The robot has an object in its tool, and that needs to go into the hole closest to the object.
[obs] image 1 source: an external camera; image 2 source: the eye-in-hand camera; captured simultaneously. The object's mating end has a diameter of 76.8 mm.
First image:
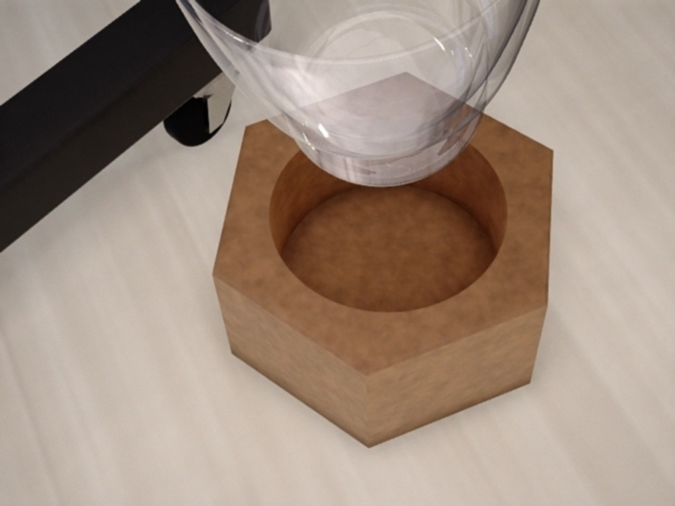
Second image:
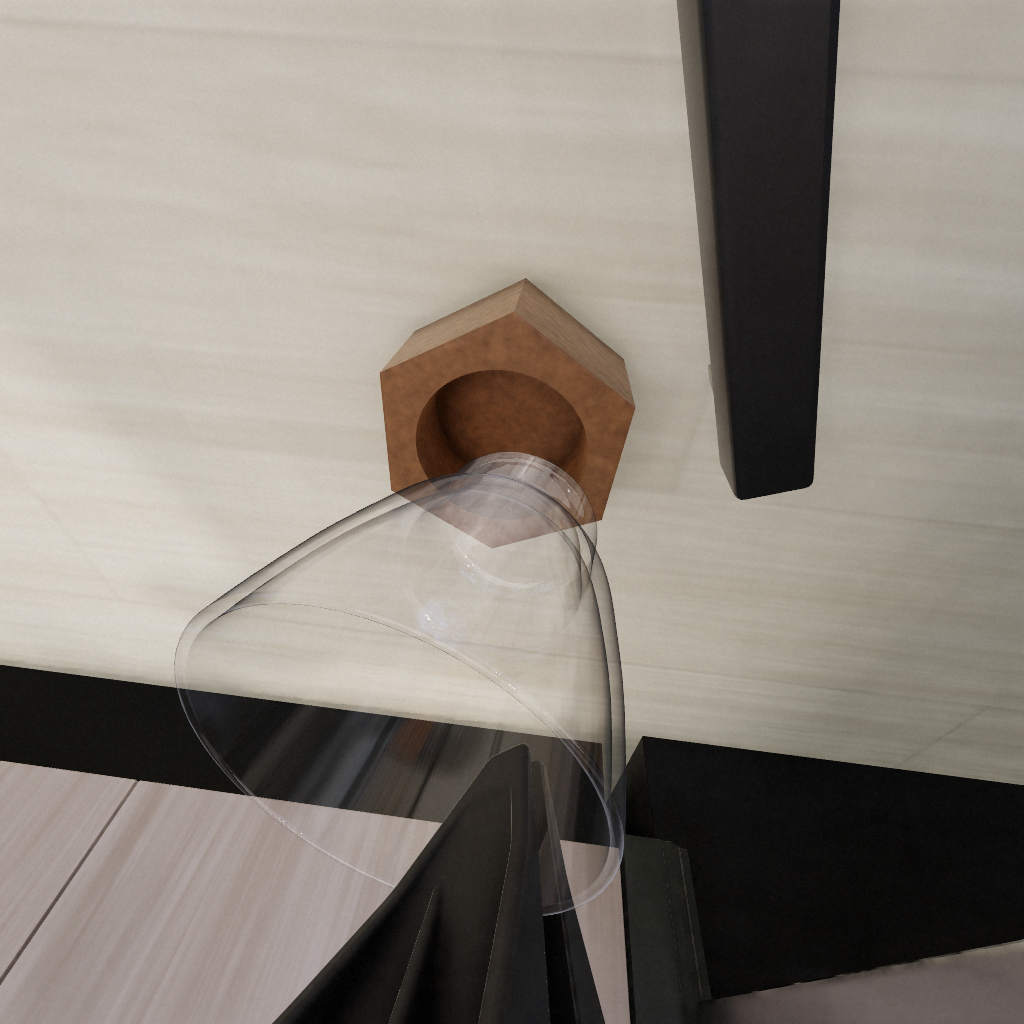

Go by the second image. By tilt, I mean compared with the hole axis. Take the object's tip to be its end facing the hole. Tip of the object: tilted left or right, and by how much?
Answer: Right by 11°

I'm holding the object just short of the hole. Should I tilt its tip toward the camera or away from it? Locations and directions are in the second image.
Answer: Toward the camera.

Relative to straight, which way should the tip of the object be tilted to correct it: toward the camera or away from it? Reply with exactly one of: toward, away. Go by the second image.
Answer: toward

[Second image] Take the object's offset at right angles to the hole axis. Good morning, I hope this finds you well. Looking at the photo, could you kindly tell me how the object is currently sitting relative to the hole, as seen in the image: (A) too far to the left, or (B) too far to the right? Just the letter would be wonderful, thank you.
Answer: B

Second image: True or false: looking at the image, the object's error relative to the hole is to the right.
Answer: True

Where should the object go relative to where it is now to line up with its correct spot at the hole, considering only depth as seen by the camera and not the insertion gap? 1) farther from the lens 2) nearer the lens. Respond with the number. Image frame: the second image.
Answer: 2
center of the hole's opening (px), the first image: (387, 209)
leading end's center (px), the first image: (384, 96)
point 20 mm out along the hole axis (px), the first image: (387, 172)
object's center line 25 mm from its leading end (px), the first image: (378, 55)
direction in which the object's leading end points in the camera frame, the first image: [0.11, 0.33, 0.94]
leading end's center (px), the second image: (517, 524)
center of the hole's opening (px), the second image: (500, 453)
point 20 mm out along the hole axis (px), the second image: (494, 479)
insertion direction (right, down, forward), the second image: [0.10, -0.63, 0.77]
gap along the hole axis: 41.4 mm
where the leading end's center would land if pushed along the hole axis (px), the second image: (526, 465)
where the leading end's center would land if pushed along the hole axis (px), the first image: (385, 177)

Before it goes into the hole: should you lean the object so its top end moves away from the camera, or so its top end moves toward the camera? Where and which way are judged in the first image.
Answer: away

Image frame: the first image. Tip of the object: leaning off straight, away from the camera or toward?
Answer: Away
